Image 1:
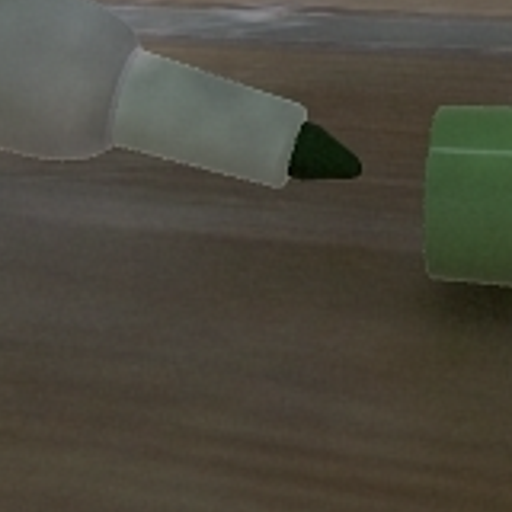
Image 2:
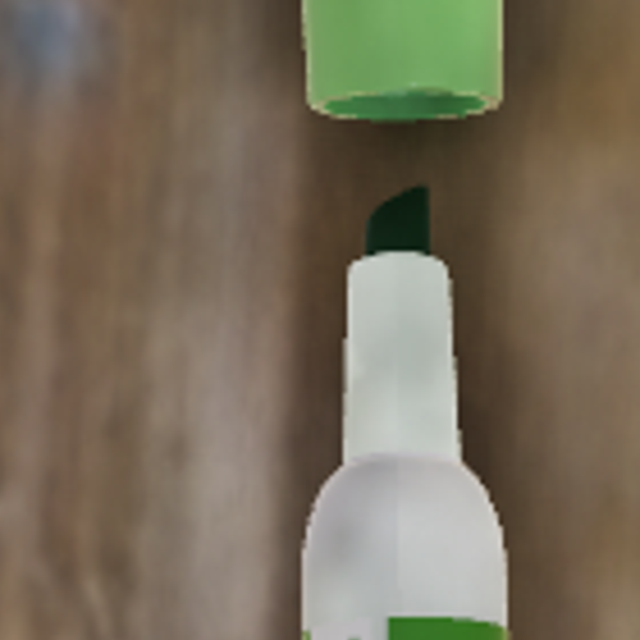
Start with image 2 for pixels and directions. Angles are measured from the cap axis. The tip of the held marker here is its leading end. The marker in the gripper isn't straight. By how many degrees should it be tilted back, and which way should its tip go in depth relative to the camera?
14°, tip toward the camera

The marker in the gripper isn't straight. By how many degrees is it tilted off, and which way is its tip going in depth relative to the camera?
14°, tip away from the camera

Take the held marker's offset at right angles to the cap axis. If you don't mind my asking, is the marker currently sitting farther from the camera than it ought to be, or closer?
closer

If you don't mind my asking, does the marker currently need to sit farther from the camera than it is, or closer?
farther

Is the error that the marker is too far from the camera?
No
